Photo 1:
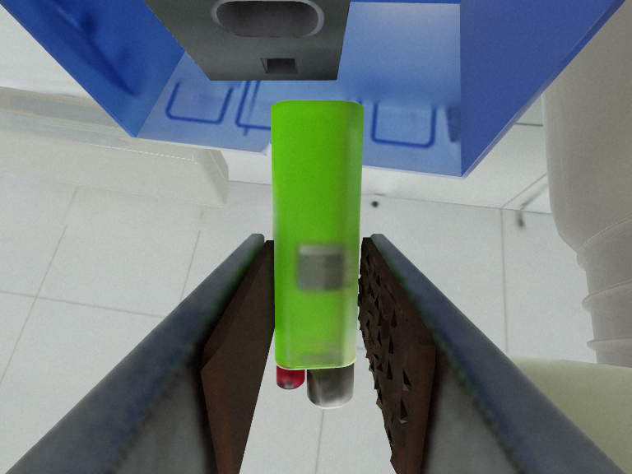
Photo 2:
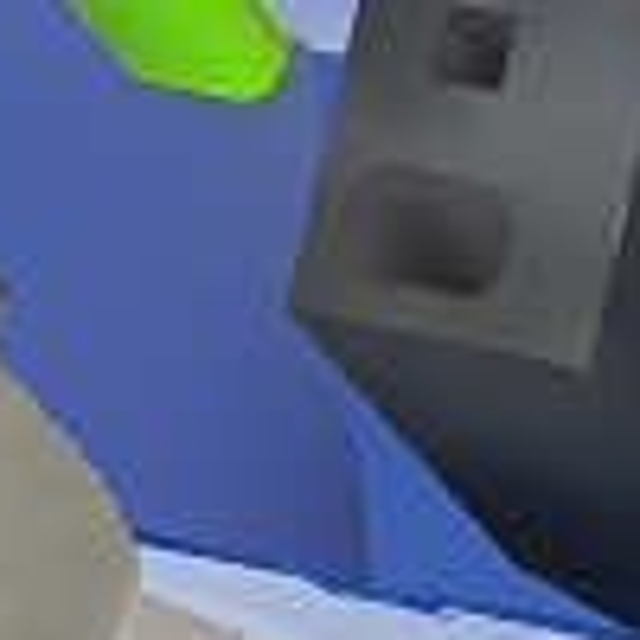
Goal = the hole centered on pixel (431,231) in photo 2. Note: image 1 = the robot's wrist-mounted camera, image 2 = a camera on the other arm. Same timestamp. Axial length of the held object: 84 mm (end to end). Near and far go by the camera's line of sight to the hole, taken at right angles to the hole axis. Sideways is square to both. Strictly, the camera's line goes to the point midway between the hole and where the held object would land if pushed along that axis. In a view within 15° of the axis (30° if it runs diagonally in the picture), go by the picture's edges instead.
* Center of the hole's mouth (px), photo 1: (268, 20)
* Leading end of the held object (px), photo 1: (317, 103)
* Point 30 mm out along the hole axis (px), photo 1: (270, 136)
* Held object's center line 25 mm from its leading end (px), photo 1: (317, 197)
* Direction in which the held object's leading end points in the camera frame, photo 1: [0.00, -0.99, -0.11]
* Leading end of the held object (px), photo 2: (215, 52)
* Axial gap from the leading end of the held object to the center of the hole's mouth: 21.5 mm
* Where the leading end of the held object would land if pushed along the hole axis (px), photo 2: (353, 218)
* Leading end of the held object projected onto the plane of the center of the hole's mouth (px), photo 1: (317, 19)
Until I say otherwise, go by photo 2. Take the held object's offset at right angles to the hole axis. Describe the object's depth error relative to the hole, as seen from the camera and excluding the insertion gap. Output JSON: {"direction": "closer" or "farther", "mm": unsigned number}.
{"direction": "farther", "mm": 10.4}
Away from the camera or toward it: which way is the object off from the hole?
away
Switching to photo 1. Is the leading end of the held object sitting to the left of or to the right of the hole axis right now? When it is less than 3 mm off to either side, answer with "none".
Right
